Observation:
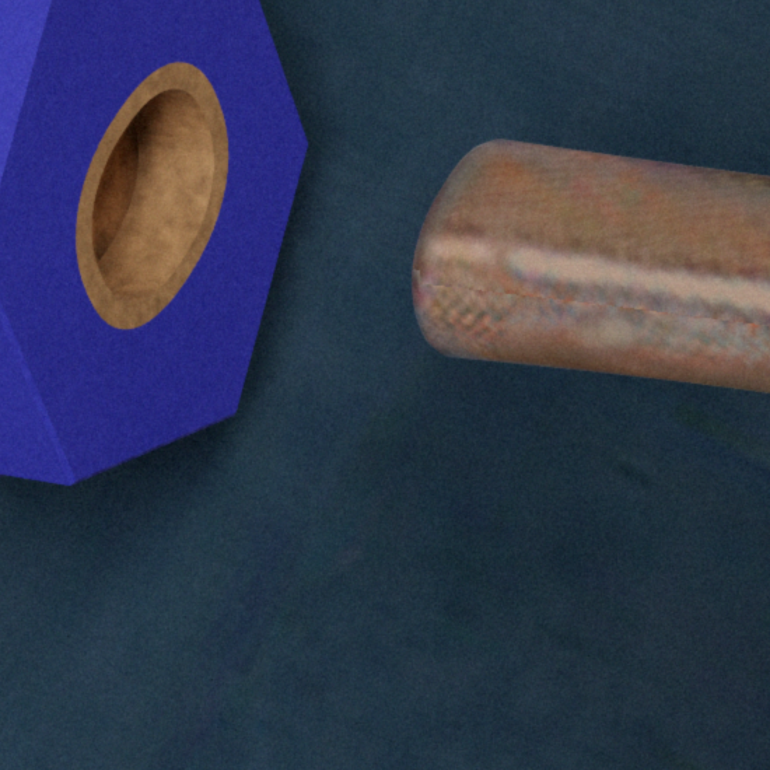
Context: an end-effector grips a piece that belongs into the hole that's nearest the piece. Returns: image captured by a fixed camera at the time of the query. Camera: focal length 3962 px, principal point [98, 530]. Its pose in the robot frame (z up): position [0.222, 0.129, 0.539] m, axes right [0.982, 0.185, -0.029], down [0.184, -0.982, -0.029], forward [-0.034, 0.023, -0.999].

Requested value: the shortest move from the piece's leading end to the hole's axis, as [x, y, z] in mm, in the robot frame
[3.0, 2.4, -5.0]
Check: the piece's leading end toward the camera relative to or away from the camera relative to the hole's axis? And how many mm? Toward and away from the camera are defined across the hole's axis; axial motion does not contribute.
toward, 6.1 mm
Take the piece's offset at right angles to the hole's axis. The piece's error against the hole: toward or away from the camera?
Toward
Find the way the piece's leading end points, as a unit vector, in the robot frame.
[-0.86, 0.01, -0.51]
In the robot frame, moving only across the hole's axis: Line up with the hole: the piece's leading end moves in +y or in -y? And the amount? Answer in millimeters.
+y, 2.4 mm
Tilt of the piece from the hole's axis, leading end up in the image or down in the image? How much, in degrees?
up, 0.6 degrees
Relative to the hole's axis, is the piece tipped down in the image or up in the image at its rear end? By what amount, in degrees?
down, 0.6 degrees
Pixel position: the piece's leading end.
[461, 245]
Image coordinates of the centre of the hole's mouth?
[154, 195]
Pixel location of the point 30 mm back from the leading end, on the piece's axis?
[696, 276]
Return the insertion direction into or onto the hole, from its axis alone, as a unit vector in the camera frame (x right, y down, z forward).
[-0.83, -0.14, 0.54]
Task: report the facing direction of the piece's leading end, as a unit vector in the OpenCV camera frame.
[-0.83, -0.15, 0.54]
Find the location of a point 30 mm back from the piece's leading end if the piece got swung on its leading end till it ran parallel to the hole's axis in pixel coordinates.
[696, 274]
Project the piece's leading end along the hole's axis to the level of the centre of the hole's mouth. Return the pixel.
[125, 205]
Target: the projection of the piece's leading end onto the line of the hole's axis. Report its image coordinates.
[487, 234]
